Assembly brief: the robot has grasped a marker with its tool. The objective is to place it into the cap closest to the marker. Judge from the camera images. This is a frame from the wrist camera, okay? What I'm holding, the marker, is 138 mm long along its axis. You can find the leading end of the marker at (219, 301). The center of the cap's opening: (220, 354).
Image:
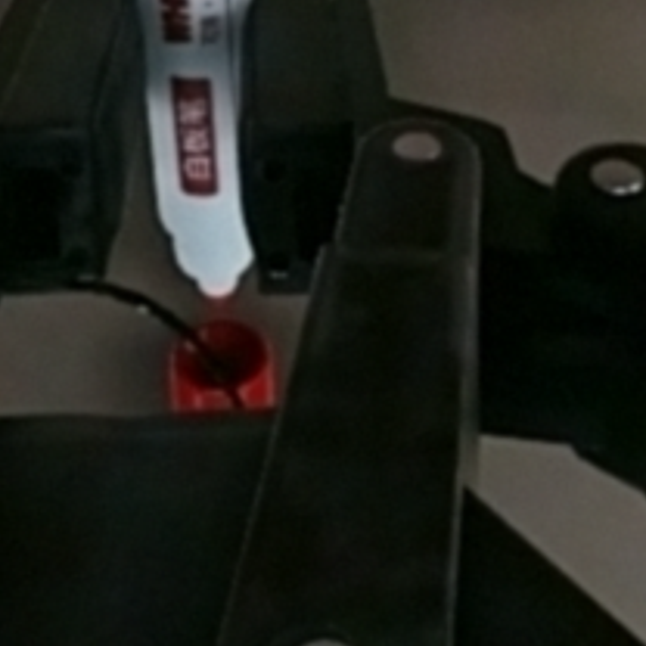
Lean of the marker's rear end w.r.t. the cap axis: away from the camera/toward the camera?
toward

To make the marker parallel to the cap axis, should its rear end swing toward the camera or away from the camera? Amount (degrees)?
away, 15°

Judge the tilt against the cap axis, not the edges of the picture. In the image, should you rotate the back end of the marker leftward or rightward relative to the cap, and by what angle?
Rightward, 2°

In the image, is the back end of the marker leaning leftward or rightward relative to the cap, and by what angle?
Leftward, 2°

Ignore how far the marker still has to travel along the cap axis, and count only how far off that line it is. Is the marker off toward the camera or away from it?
away

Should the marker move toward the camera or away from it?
toward

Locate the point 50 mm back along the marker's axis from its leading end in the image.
(203, 84)

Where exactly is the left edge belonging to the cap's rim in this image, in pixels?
(179, 357)

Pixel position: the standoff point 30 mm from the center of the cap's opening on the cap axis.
(215, 196)

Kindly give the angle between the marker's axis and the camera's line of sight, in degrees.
35°

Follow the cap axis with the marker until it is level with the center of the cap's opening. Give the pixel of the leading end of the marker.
(221, 347)

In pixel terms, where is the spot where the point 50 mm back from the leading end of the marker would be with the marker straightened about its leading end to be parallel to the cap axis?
(209, 28)
